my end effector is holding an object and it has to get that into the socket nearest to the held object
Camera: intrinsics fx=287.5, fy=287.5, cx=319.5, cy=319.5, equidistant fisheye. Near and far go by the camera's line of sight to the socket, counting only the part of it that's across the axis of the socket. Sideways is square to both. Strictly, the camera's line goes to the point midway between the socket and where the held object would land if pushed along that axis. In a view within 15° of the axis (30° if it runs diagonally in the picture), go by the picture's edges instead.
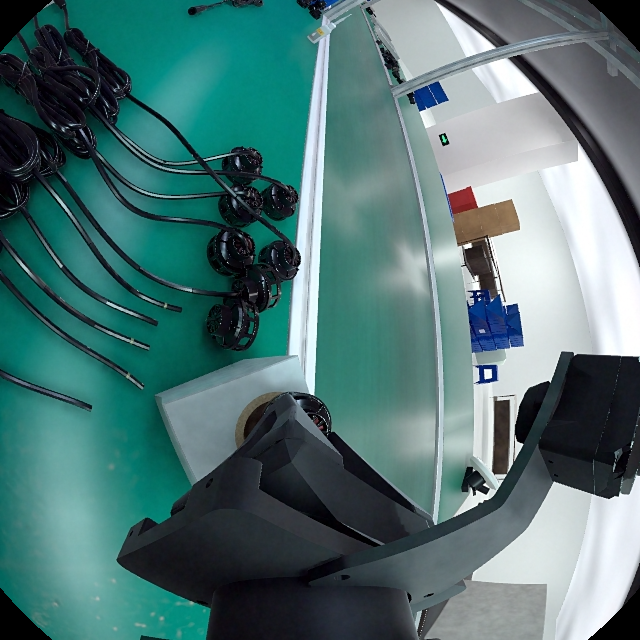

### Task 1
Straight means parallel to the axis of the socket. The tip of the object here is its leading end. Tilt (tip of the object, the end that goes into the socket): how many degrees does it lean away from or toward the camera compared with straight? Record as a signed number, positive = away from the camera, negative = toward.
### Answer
3°
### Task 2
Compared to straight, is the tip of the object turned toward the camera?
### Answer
No
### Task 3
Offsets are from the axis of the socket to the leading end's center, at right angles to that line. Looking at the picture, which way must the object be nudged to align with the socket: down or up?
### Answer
Down
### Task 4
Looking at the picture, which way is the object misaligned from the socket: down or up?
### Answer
Up
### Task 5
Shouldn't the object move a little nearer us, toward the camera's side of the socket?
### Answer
Yes
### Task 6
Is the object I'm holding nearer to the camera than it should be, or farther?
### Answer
It's farther than it should be.
